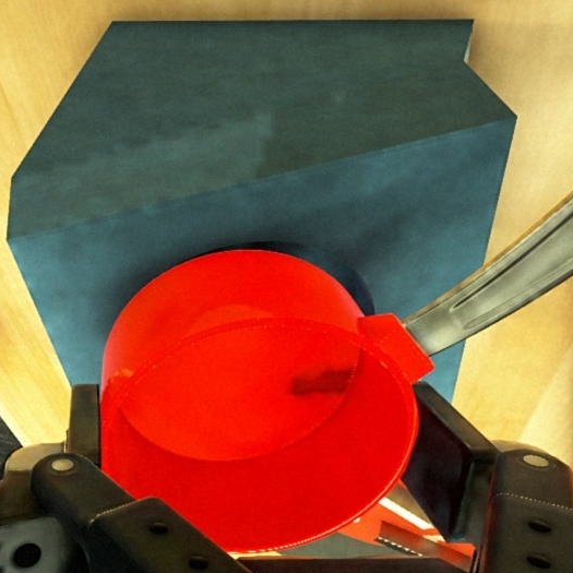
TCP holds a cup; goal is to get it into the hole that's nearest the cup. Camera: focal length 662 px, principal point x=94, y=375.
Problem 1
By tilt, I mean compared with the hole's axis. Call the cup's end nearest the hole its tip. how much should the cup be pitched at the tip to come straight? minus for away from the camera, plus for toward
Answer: +12°
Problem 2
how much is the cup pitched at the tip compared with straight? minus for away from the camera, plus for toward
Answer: -12°
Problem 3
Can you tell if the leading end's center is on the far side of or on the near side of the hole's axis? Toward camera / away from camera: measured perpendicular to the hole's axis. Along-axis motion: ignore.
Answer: near side
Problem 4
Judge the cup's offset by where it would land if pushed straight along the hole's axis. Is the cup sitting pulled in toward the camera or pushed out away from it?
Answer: Pulled in toward the camera, 4.1 mm.
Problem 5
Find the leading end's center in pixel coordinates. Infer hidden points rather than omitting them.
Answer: x=231, y=365
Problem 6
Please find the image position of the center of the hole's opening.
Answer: x=240, y=347
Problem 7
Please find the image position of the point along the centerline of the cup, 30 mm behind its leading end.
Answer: x=249, y=437
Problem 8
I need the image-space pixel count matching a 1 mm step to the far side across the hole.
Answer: 2.3
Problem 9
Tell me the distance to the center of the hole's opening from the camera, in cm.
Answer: 19.5 cm
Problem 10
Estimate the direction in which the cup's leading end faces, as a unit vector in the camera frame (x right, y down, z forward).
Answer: [0.02, -0.59, 0.81]
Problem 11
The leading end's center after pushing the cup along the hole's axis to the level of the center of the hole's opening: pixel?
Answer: x=225, y=341
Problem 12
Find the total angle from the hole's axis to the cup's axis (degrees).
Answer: 12°
